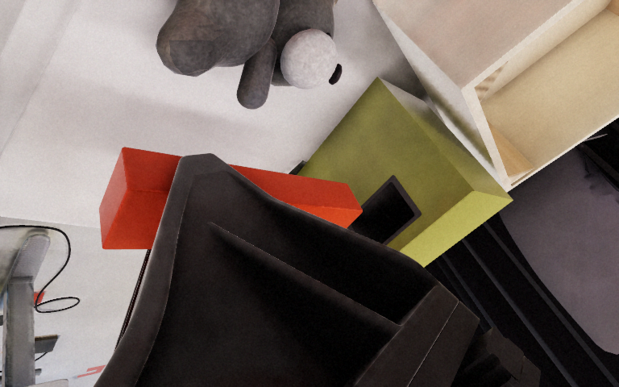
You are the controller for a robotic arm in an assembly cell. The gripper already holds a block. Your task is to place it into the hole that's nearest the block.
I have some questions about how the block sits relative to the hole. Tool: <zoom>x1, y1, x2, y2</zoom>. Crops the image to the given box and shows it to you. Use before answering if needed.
<zoom>130, 7, 510, 387</zoom>
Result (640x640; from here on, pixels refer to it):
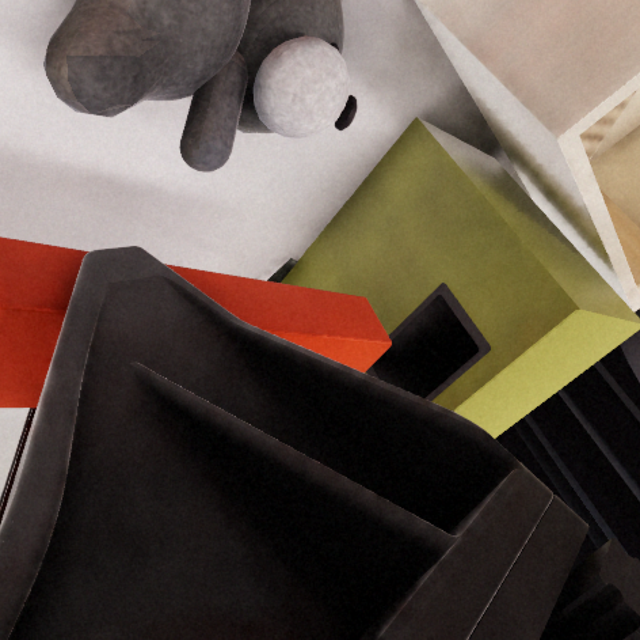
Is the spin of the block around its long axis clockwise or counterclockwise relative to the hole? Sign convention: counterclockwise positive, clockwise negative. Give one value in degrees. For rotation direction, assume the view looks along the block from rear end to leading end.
-0.4
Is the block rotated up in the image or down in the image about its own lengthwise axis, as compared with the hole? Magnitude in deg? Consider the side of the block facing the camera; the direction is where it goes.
down, 0.4°
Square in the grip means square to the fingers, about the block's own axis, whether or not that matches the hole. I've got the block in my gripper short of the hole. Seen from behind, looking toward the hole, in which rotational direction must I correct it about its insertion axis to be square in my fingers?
Counter-clockwise
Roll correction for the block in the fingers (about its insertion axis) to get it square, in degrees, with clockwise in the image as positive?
-7.2°
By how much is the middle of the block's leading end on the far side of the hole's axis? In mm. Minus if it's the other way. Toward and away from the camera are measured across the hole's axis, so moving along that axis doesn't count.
1.6
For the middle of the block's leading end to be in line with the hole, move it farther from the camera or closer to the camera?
closer
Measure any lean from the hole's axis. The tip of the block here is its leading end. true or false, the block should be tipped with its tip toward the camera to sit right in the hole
false
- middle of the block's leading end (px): (348, 352)
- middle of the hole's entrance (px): (420, 356)
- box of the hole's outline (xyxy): [369, 293, 480, 417]
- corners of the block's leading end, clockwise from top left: (366, 296), (394, 343), (330, 407), (308, 360)
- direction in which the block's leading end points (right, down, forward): [0.75, 0.09, 0.65]
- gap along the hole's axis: 30.8 mm
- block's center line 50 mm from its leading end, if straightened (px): (189, 341)
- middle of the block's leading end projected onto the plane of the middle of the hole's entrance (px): (416, 357)
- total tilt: 3.3°
